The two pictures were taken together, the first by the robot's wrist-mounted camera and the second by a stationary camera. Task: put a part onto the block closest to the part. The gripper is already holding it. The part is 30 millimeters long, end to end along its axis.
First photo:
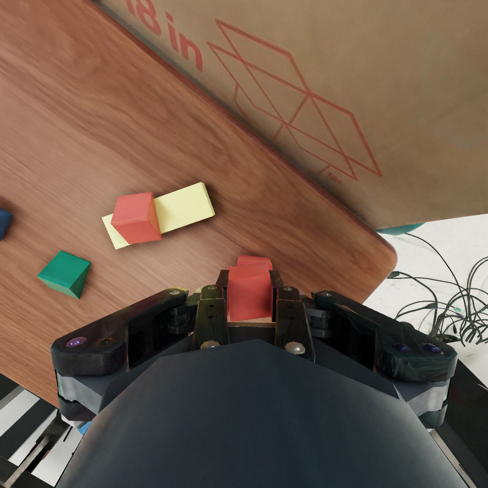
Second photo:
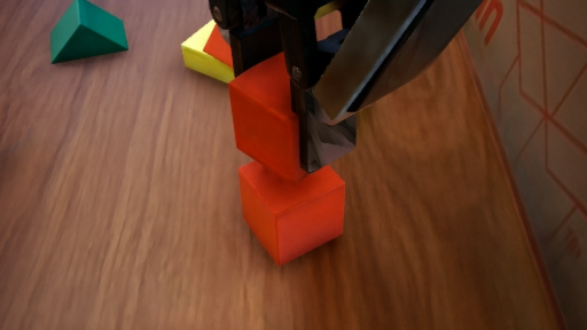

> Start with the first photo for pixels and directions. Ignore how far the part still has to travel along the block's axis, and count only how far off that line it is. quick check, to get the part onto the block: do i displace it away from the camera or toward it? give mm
away from the camera, 3.3 mm

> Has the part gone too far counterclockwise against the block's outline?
Yes

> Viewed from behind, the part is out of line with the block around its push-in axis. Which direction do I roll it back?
Clockwise

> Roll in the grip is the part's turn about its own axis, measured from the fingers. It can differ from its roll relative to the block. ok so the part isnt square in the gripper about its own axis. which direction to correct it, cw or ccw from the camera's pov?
cw

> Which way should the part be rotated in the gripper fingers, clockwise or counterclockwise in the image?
Clockwise

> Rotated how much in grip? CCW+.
+9°

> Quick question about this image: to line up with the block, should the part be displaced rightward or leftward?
It should be displaced rightward.

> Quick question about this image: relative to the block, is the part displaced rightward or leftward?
It's displaced leftward.
